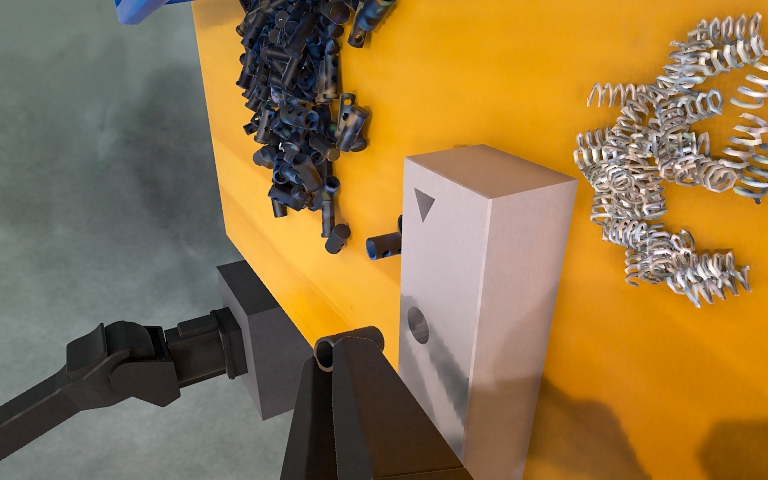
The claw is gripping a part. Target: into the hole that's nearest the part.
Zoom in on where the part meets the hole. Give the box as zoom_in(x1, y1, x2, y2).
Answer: zoom_in(310, 240, 490, 420)
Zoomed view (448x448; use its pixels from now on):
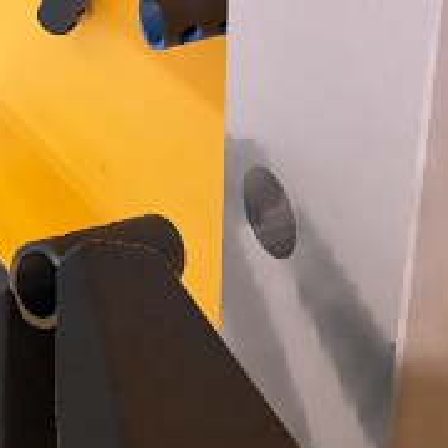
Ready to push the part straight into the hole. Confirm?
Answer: Not yet. Tilt the part's tail end 2 deg toward the bottom of the picture and 25 deg to the far side, pivoting on its leading end. Move the part 2.4 mm to the far side. Then slide it straight in.
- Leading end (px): (158, 251)
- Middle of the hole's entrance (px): (268, 212)
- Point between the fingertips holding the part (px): (73, 273)
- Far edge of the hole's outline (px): (247, 219)
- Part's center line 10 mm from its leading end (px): (94, 268)
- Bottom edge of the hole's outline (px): (284, 259)
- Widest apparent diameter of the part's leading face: 79 px
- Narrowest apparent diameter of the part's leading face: 57 px
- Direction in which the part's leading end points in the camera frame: [0.63, -0.03, 0.77]
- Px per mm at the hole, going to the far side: 4.0
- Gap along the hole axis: 15.7 mm
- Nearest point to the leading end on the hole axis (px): (150, 252)
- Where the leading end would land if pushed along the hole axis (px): (278, 210)
